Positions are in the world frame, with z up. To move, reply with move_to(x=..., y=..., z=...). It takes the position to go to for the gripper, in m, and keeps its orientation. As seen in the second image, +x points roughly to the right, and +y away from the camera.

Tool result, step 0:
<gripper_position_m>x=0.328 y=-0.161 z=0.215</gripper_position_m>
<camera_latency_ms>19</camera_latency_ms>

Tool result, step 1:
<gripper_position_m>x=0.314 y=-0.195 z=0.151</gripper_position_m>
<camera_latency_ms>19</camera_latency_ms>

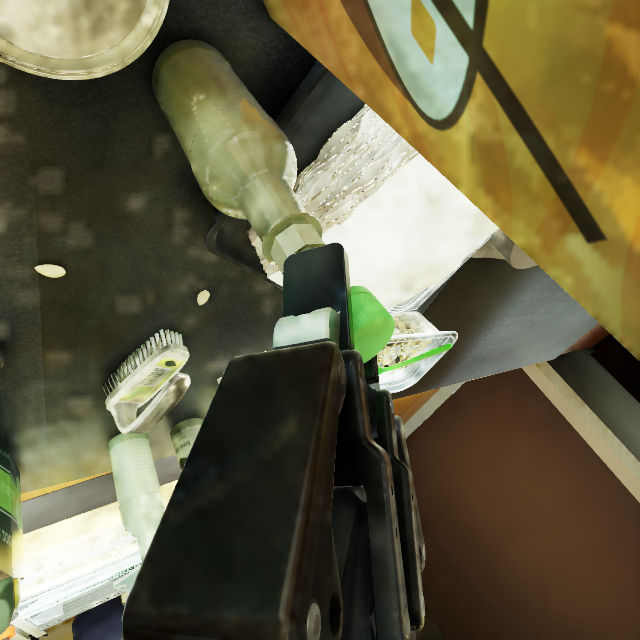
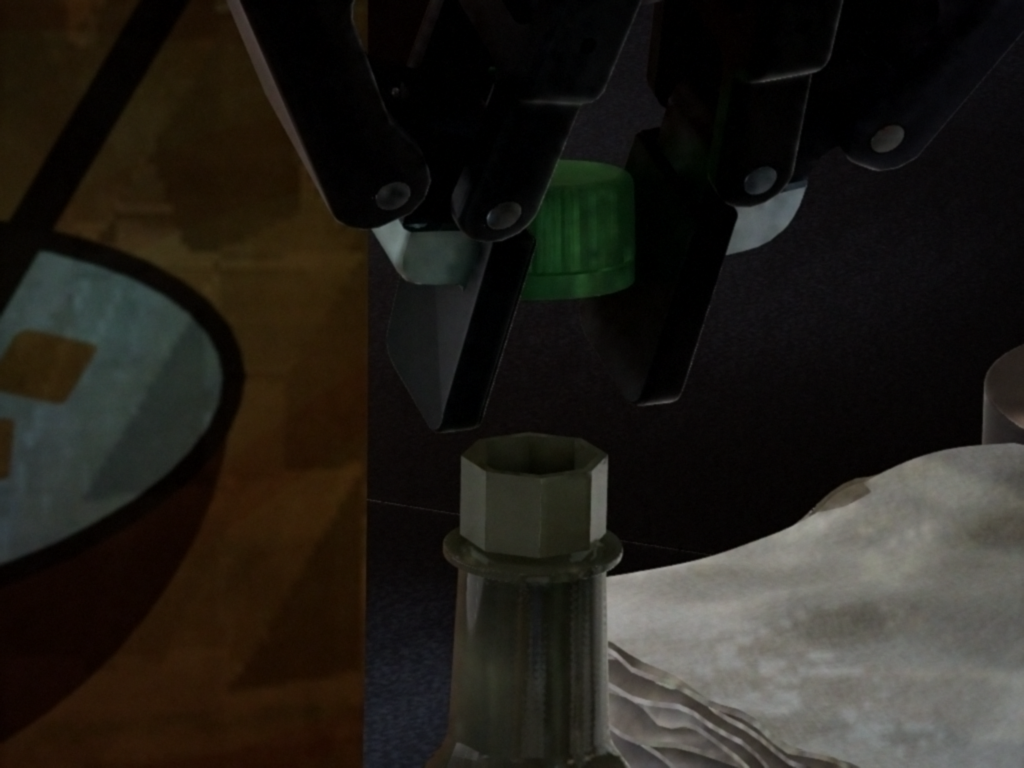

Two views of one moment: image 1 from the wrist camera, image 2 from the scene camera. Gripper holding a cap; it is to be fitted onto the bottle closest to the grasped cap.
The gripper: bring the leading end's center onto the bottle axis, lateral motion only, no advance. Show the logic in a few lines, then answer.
Now at x=0.314 y=-0.195 z=0.151
Move by x=-0.001 y=-0.001 z=0.000
x: 0.314 - 0.001 = 0.313
y: -0.195 - 0.001 = -0.196
z: 0.151 + 0.000 = 0.151
Answer: move_to(x=0.313, y=-0.196, z=0.151)
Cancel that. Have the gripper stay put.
move_to(x=0.314, y=-0.195, z=0.151)
